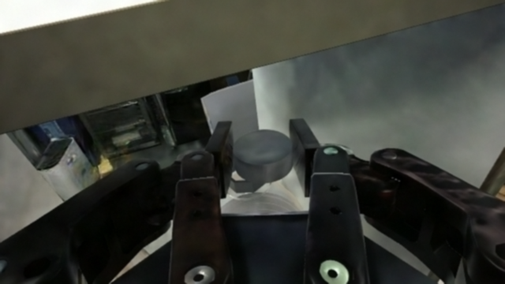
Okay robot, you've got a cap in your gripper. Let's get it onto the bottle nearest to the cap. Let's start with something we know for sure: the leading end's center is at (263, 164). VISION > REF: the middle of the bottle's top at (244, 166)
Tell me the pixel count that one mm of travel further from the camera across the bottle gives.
1.4
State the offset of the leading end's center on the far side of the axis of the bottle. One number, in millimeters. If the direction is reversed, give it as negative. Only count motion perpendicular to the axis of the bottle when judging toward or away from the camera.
-4
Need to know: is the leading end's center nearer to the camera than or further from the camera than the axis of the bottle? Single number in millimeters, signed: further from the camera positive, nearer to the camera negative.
-4
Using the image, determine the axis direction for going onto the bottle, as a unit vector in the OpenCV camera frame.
[0.11, 0.75, 0.66]
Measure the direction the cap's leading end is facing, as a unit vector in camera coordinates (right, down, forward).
[0.09, 0.82, 0.57]
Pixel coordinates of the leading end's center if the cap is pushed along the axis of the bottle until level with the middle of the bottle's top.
(264, 169)
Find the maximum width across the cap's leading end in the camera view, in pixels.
58
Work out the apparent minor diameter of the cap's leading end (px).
37
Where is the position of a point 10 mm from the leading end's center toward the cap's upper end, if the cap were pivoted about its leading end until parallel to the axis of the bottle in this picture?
(261, 148)
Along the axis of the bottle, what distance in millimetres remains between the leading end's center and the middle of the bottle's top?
4 mm
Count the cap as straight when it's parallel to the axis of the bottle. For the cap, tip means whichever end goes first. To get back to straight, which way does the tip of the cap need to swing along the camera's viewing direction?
Away from the camera
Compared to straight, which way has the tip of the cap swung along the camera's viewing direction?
Toward the camera
